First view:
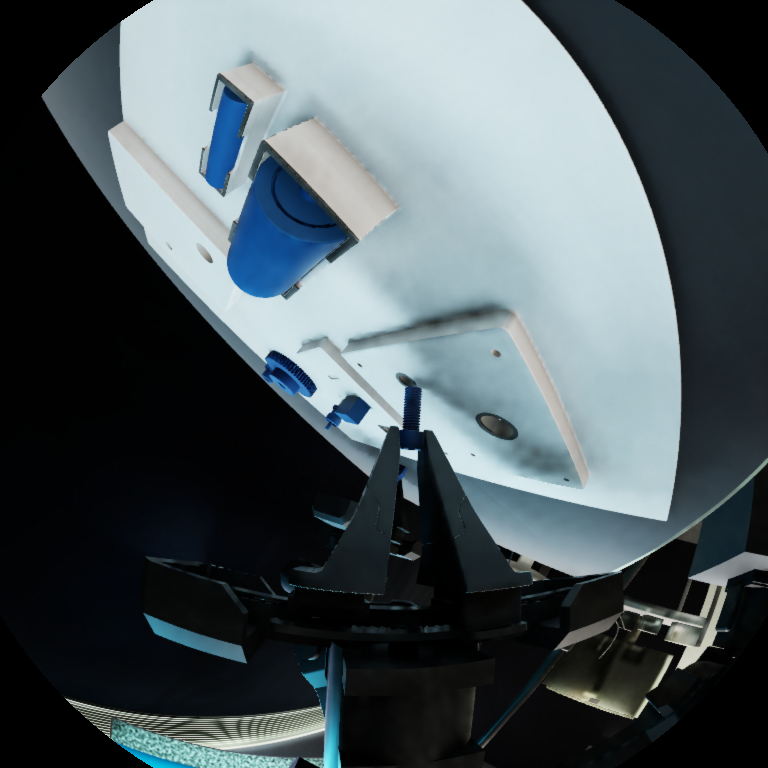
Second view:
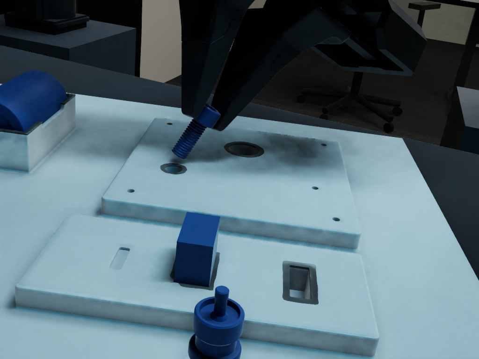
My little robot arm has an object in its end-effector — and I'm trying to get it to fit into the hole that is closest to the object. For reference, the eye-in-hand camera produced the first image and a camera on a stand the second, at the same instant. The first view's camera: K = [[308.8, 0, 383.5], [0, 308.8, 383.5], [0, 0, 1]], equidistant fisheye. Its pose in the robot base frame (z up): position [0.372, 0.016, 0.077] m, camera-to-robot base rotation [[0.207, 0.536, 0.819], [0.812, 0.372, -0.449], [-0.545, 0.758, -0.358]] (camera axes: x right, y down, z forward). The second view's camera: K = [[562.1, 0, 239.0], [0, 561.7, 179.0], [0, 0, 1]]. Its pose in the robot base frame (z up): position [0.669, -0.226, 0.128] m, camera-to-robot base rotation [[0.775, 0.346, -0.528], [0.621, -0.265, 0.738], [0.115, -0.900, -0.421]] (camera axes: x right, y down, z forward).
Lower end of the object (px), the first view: [413, 388]
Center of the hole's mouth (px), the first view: [406, 381]
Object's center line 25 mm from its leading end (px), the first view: [409, 442]
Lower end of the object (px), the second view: [178, 154]
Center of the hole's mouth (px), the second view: [173, 168]
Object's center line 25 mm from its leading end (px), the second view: [206, 113]
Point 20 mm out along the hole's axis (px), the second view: [176, 129]
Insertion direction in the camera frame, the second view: [-0.12, 0.90, 0.42]
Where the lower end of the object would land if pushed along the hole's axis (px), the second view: [178, 162]
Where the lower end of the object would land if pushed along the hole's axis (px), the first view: [417, 382]
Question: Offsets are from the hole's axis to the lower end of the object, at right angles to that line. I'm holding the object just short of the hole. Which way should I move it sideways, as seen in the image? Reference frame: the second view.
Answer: Left.
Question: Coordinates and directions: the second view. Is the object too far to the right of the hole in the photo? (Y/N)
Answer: Y
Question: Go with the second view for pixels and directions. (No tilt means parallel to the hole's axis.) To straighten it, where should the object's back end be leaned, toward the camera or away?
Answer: It should be leaned toward the camera.
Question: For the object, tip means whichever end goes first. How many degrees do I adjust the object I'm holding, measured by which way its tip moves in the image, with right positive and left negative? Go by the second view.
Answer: 29°
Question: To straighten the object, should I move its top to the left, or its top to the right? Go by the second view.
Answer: Top to the left
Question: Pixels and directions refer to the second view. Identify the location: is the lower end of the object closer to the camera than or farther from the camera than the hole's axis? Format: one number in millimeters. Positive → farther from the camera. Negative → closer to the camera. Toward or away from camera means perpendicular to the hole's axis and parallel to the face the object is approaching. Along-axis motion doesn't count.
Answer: 8
